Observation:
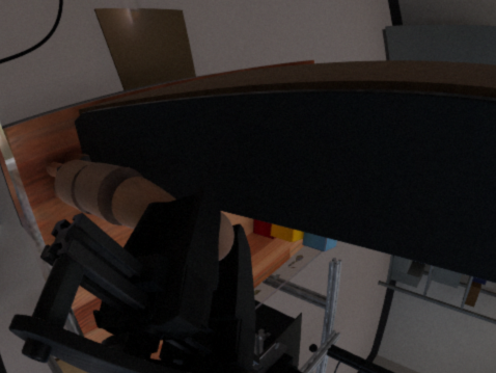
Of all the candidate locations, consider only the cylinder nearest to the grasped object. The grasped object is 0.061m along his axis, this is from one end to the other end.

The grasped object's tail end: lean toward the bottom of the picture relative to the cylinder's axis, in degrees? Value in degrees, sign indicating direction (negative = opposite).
+4
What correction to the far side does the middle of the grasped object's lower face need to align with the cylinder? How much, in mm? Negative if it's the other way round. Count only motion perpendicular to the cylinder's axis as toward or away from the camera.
-2.4
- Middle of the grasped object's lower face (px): (134, 201)
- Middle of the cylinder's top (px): (123, 196)
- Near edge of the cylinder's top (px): (98, 188)
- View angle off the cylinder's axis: 31°
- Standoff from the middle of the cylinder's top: 6.8 mm
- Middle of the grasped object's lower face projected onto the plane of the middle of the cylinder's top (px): (127, 199)
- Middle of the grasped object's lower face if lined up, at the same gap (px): (130, 199)
